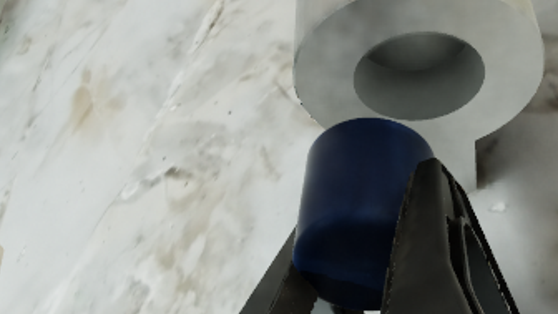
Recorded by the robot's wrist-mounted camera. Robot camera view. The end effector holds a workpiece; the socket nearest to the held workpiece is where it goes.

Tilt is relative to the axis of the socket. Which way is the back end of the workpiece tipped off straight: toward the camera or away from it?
The back end is tipped toward the camera.
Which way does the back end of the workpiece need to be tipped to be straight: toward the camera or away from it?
The back end needs to be tipped away from the camera.
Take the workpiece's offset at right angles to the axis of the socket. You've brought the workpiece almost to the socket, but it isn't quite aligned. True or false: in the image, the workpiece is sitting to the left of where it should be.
True
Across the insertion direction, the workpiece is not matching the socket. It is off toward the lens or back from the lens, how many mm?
Back from the lens, 7.7 mm.
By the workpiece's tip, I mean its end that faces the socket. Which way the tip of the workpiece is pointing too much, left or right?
It points too much to the right.
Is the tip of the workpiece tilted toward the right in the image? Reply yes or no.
yes
